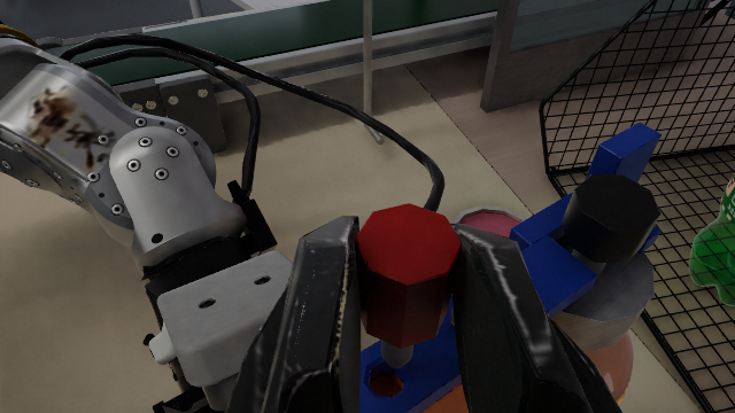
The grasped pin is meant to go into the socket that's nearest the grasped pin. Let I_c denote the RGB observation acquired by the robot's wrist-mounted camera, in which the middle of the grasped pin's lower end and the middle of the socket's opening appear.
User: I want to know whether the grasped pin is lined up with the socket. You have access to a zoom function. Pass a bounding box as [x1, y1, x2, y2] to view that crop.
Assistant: [320, 233, 500, 413]
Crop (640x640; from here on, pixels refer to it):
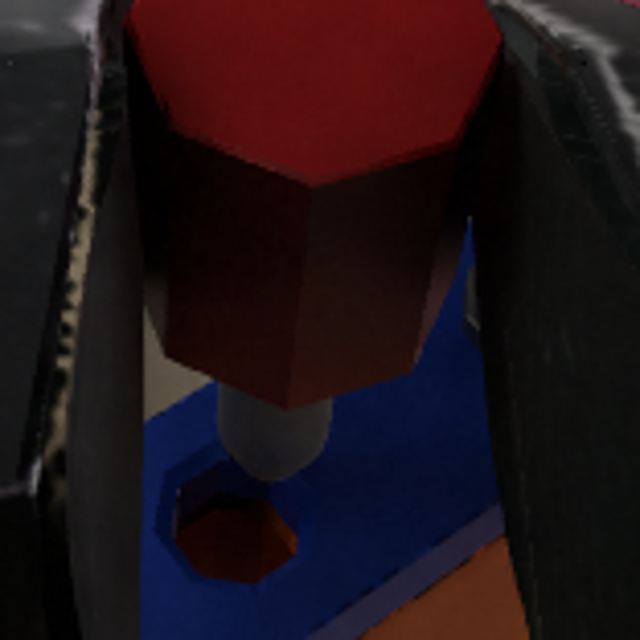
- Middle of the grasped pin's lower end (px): [269, 453]
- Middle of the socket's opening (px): [236, 514]
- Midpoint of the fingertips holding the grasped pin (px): [294, 1]
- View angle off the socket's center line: 27°
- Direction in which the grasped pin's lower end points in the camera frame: [-0.01, 0.70, 0.72]
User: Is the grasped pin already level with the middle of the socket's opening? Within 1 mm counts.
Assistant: No
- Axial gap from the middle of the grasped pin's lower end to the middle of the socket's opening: 4.6 mm
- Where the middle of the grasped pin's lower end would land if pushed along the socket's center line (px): [266, 488]
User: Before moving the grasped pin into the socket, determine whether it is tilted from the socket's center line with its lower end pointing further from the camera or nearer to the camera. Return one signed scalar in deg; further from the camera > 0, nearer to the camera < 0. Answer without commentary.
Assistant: 1
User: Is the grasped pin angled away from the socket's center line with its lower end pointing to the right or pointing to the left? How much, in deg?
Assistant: Left, 1°
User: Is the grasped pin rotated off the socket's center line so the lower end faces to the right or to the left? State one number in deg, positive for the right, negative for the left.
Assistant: -1
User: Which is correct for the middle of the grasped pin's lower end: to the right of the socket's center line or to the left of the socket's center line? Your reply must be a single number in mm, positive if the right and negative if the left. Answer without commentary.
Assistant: 1.8
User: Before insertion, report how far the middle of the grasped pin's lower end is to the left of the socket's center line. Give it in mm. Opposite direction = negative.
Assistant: -1.8
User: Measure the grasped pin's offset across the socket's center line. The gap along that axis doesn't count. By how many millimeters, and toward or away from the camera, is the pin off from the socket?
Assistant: 2.0 mm away from the camera.
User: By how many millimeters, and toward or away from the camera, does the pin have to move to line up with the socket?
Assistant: 2.0 mm toward the camera.
